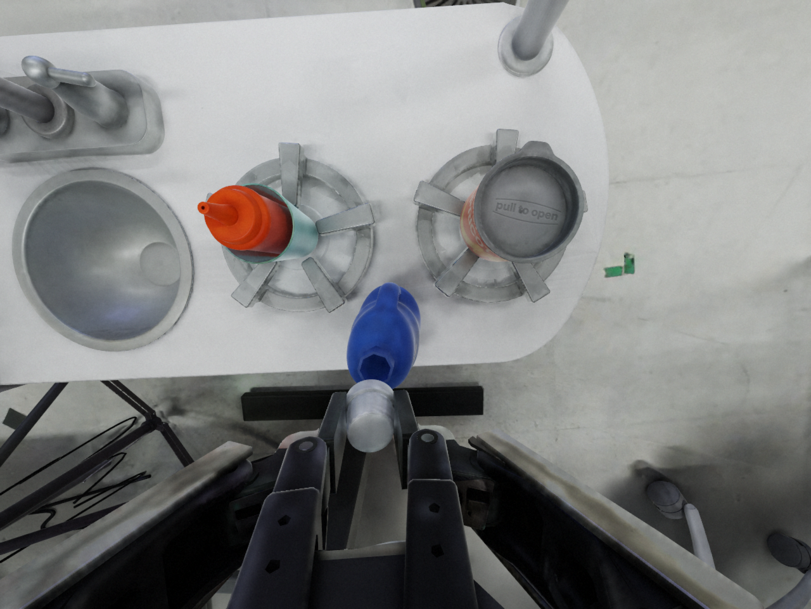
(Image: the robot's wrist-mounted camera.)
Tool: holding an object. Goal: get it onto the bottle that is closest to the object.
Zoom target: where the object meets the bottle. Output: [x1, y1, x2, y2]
[280, 310, 430, 460]
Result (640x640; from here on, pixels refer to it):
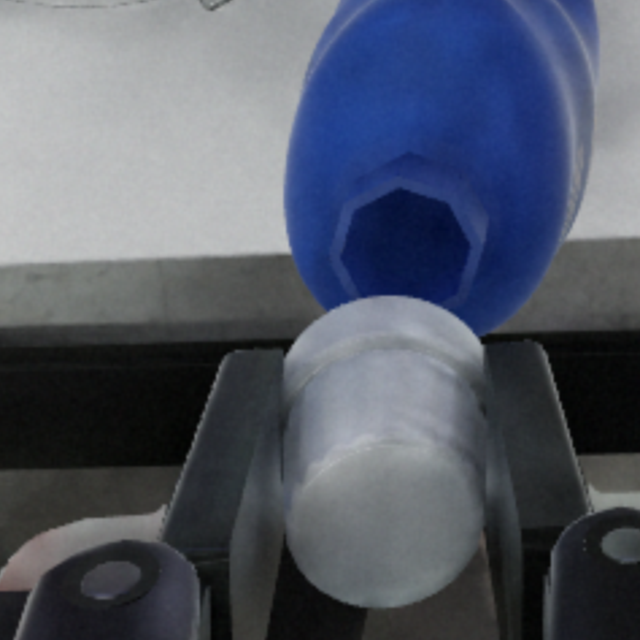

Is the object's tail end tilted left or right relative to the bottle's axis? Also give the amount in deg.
8° right

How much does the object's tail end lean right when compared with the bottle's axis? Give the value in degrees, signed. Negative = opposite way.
8

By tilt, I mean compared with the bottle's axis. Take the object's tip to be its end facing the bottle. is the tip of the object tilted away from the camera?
no

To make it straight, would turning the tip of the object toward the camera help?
No

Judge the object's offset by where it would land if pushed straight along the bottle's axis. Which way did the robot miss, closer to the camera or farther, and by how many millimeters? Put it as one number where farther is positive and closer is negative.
+10 mm

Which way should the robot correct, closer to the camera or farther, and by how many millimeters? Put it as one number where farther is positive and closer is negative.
-10 mm
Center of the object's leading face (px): [386, 393]
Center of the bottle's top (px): [406, 253]
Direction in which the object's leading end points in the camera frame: [-0.11, -0.21, 0.97]
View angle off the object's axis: 31°
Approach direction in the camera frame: [0.01, -0.13, 0.99]
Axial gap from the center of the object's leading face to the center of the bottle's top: 16 mm
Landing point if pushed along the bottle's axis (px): [402, 334]
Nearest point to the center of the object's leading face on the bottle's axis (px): [389, 303]
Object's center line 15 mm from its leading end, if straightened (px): [366, 462]
